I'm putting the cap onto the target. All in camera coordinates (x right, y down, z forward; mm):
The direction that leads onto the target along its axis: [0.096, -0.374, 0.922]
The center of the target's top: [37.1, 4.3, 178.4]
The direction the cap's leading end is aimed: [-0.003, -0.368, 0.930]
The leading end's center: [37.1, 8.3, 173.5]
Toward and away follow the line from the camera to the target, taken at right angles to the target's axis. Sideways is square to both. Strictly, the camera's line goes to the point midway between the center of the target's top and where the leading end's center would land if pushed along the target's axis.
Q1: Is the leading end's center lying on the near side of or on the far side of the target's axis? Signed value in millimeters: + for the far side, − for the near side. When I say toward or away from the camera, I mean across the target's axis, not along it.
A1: 2.0
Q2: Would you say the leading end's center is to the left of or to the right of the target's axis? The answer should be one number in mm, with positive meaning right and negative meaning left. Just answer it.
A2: 0.1
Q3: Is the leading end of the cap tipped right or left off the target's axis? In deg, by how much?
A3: Left, 6°
